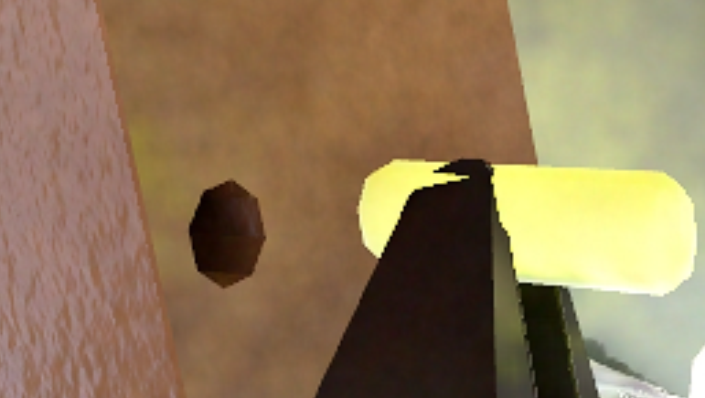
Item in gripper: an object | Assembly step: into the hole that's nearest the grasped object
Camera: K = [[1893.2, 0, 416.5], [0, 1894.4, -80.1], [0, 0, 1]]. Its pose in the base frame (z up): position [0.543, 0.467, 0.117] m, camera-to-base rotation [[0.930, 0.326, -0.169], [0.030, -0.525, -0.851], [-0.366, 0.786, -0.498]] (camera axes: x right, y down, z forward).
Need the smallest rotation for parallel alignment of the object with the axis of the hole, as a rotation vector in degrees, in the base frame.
[0, 0, 0]
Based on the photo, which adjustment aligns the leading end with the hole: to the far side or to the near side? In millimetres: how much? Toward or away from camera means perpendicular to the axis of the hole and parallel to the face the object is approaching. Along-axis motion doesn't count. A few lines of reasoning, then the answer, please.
Leading end at [379, 213], hole at [227, 233]
Gap along the axis ≈ 17.2 mm
Pushed straight in, it lands at [235, 205]
Its miss has a component of 5.1 px to the far side
Scale that way ≈ 8.17 px/mm
Offset = 5.1 / 8.17 = 0.6 mm
Answer: 0.6 mm to the near side
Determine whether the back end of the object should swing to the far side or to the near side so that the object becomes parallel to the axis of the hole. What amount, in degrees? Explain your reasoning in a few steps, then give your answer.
If it were straight, the object would be seen about 48° from end-on
It's seen about 48° from end-on
Its back end leans 48 - 48 = 0°
Answer: 0°
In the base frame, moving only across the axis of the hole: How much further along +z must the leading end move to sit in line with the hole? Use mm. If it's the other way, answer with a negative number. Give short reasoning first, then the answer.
Move toward the bottom of the picture ≈ 2.5 mm, along [0.29, -0.38, 0.88]
Move to the far side ≈ -0.6 mm, along [0.53, -0.70, -0.48]
z: 2.5 × 0.88 + -0.6 × -0.48 = 2.5 mm
Answer: +2.5
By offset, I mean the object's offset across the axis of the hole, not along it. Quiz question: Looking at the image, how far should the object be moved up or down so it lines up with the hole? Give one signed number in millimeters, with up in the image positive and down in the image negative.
-2.5 mm
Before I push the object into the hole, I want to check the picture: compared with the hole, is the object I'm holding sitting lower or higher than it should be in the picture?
higher
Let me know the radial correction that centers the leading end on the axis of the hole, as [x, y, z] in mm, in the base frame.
[0.4, -0.5, 2.5]
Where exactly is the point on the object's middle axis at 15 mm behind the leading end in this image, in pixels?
[523, 222]
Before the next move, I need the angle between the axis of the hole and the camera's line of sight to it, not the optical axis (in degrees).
44
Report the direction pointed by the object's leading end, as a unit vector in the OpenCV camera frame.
[-0.76, 0.05, 0.65]
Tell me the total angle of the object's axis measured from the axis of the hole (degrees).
0
